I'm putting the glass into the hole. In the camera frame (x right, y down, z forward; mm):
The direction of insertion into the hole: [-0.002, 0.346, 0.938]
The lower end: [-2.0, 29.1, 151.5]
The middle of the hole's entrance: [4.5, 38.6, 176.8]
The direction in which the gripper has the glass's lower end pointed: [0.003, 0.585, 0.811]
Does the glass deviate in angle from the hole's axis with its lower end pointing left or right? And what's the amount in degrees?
0°
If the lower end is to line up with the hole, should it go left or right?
right
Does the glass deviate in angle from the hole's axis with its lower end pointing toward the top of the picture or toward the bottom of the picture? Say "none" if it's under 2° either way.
down
